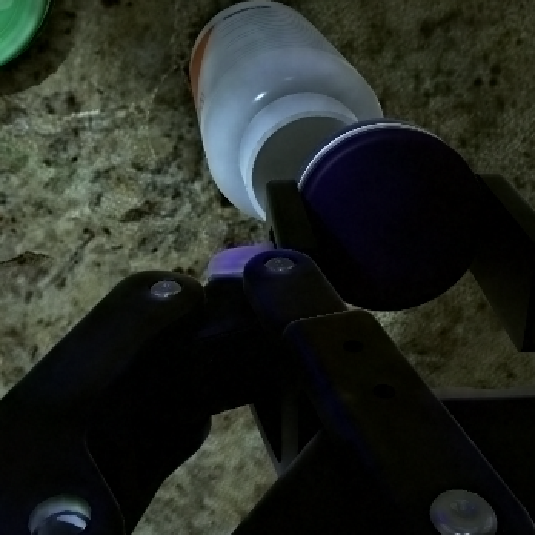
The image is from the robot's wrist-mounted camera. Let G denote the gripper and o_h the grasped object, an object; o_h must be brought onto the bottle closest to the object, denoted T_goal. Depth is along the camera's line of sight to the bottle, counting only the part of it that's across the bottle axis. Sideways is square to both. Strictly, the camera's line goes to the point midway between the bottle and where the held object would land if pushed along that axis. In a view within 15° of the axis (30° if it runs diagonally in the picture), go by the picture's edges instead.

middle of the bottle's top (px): (313,175)
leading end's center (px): (378,205)
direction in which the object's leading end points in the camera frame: [-0.03, -0.23, 0.97]
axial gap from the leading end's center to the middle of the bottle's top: 21.1 mm
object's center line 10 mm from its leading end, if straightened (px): (392,226)
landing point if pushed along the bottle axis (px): (354,169)

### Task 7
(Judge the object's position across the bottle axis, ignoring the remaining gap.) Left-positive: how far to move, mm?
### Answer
9.6 mm

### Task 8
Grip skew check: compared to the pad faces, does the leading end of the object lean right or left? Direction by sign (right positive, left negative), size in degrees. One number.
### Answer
0

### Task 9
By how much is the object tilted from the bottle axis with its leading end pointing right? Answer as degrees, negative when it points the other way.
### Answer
0

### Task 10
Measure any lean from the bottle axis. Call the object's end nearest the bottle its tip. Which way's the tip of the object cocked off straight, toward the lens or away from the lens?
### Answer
Away

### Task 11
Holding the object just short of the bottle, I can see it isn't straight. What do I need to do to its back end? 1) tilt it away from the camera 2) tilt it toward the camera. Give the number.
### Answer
1
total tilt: 11 degrees
